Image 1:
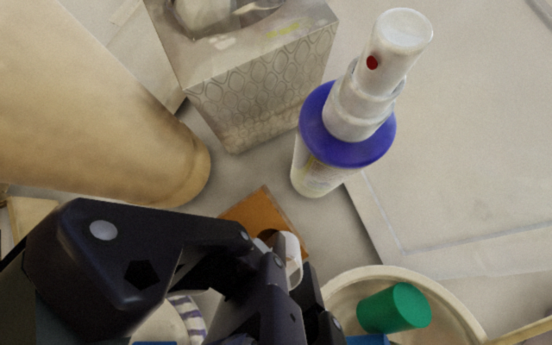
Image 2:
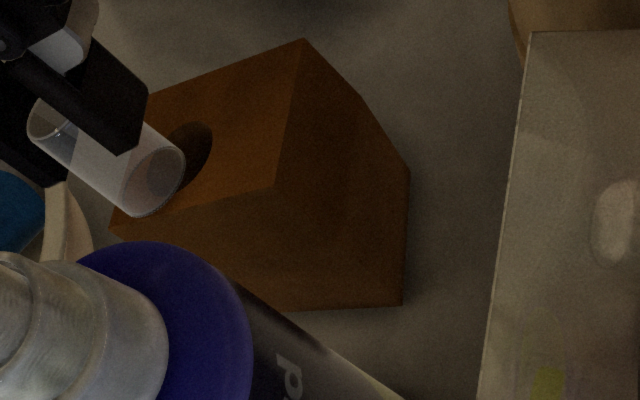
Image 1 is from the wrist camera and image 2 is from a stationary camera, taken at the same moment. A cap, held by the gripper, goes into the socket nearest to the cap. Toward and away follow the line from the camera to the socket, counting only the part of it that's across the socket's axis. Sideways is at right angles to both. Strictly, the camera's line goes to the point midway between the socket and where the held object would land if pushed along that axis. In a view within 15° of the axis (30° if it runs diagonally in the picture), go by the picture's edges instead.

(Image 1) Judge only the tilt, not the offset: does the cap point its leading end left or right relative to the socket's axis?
right

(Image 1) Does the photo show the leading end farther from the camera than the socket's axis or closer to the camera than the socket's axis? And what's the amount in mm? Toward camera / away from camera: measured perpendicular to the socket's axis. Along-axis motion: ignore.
closer, 0.1 mm
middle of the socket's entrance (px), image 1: [270, 245]
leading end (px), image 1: [283, 246]
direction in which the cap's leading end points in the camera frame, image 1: [0.04, -0.05, 1.00]
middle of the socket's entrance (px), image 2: [178, 158]
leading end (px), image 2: [153, 181]
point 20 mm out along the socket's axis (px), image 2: [127, 119]
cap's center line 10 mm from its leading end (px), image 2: [128, 162]
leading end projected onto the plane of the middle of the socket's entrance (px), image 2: [159, 185]
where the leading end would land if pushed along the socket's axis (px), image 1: [283, 245]

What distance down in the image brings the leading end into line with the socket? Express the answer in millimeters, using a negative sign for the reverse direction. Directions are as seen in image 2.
-9.4

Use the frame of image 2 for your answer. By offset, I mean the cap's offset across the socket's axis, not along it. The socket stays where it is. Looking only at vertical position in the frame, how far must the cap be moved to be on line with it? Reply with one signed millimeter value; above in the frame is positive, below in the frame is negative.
+9.4 mm
